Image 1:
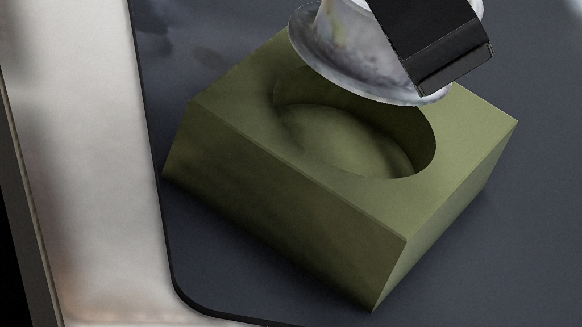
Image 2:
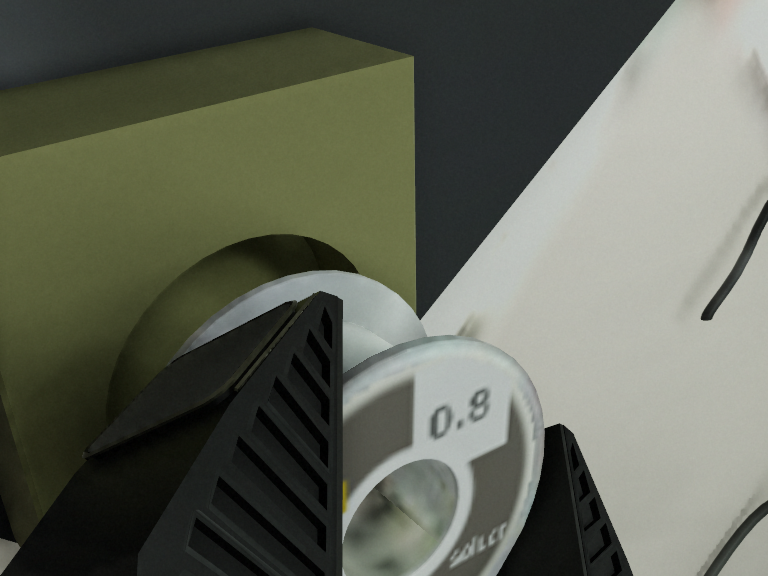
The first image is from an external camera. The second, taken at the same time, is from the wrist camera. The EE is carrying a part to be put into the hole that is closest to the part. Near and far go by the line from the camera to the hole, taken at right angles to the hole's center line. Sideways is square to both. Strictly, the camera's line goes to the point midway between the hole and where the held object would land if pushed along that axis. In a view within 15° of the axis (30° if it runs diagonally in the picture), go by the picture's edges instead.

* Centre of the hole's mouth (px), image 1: (355, 119)
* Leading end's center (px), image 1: (368, 56)
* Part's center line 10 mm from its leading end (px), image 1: (379, 31)
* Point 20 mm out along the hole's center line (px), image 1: (375, 74)
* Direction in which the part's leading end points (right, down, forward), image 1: [-0.32, 0.77, 0.56]
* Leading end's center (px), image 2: (292, 429)
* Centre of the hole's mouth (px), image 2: (253, 376)
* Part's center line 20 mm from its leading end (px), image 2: (363, 489)
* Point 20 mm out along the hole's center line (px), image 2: (314, 427)
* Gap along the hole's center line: 22 mm
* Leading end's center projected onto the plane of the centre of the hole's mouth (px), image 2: (226, 372)
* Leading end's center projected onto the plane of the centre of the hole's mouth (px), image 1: (346, 106)
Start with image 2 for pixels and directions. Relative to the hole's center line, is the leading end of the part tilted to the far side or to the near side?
Far side
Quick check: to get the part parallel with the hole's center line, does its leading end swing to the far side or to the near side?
Near side
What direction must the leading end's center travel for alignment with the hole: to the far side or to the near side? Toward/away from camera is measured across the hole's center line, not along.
Far side
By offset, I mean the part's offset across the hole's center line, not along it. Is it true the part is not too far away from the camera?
Yes
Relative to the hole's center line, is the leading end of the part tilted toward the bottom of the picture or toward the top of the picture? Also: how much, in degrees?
0°
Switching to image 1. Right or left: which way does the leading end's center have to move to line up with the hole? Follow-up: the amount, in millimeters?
Right, 4 mm
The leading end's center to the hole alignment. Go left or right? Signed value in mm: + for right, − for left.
4
